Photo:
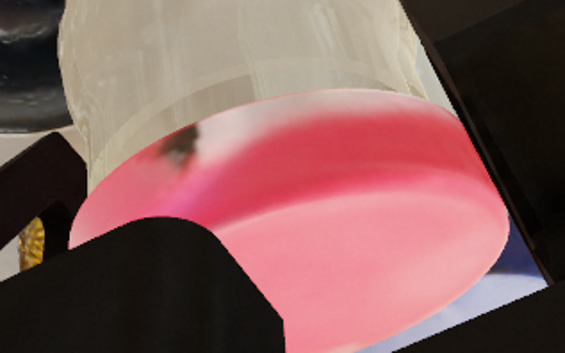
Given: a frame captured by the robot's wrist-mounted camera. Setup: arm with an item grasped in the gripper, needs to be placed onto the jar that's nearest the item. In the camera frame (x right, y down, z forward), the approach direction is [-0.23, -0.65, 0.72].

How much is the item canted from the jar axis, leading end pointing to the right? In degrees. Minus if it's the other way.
-1
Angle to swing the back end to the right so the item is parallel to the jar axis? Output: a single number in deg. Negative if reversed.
-1
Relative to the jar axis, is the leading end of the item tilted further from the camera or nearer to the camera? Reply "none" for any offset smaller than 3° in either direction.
Nearer
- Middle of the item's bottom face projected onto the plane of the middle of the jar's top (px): (274, 184)
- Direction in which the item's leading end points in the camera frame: [-0.25, -0.71, 0.65]
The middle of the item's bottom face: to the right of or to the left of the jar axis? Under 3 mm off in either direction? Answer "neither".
neither
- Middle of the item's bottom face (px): (280, 212)
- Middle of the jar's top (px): (273, 185)
